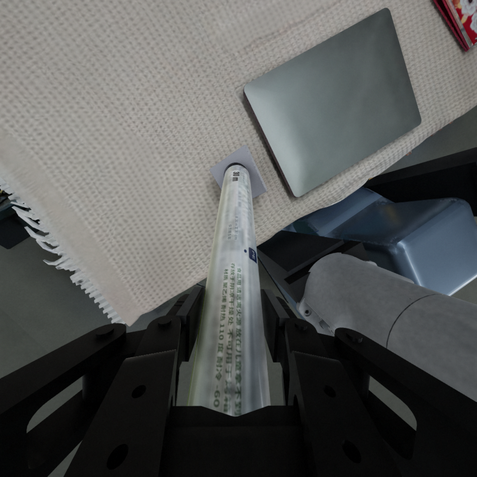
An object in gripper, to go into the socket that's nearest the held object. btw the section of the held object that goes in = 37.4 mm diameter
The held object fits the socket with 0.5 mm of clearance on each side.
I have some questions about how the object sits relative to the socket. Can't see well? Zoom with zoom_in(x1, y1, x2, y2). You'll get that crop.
zoom_in(150, 130, 260, 240)
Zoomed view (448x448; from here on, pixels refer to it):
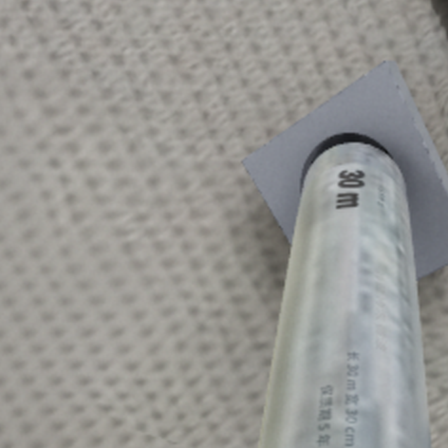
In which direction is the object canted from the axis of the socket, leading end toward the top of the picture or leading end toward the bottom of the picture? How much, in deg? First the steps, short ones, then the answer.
Leading end at (354, 194)
50 mm back along its center line: (351, 271)
If it were straight, that would be at (319, 222)
The difference has a component of 49.9 px toward the bottom of the picture
At about 3.42 px/mm, that's 49.9 / 3.42 = 14.6 mm
Its rear end leans asin(14.6 / 50) = 17° that way, so its leading end points toward the top of the picture
So: Up, 17 degrees
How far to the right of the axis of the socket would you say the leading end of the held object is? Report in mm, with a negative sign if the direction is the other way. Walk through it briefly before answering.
Leading end at (354, 194), socket at (350, 190)
Gap along the axis ≈ 6.0 mm
Pushed straight in, it lands at (357, 191)
Its miss has a component of 7.6 px to the right
Scale that way ≈ 2.65 px/mm
Offset = 7.6 / 2.65 = 2.9 mm
So: 2.9
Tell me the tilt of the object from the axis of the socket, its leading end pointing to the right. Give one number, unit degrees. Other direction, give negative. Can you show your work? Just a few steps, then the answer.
Leading end at (354, 194)
50 mm back along its center line: (351, 271)
If it were straight, that would be at (319, 222)
The difference has a component of 29.0 px to the right
At about 3.27 px/mm, that's 29.0 / 3.27 = 8.9 mm
Its rear end leans asin(8.9 / 50) = 10° that way, so its leading end points to the left
So: -10
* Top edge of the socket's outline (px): (349, 132)
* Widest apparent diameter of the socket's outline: 112 px
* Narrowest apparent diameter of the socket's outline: 101 px
